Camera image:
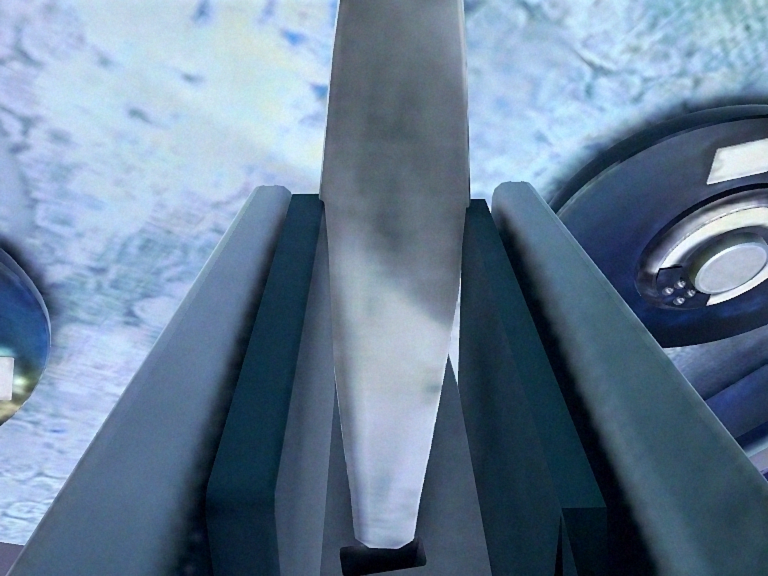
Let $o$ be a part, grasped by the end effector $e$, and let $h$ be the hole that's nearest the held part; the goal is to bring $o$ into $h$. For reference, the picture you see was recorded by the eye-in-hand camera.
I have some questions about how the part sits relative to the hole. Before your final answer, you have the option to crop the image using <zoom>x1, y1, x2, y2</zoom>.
<zoom>290, 326, 540, 576</zoom>
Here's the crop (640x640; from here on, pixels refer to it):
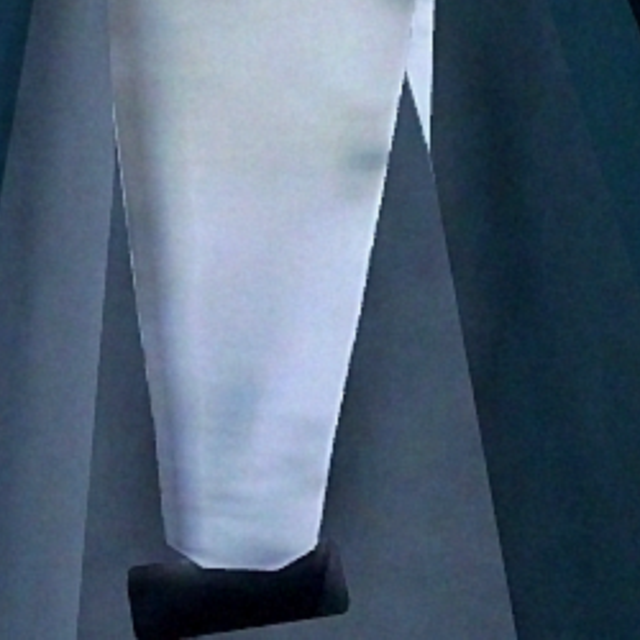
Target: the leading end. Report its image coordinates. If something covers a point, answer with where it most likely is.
[240, 550]
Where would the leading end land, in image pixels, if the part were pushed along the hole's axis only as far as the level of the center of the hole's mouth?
[238, 565]
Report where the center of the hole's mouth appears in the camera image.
[237, 590]
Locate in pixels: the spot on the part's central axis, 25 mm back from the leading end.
[246, 356]
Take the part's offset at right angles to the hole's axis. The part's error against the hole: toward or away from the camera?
Away
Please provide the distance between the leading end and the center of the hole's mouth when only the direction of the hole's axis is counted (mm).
2.3
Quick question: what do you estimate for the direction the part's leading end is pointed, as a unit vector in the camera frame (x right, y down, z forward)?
[-0.01, 0.66, 0.75]
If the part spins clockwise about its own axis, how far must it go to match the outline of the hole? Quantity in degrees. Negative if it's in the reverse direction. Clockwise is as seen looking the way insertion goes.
-12
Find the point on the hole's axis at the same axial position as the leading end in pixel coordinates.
[240, 575]
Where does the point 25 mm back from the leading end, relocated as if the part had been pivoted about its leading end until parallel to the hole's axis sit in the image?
[271, 363]
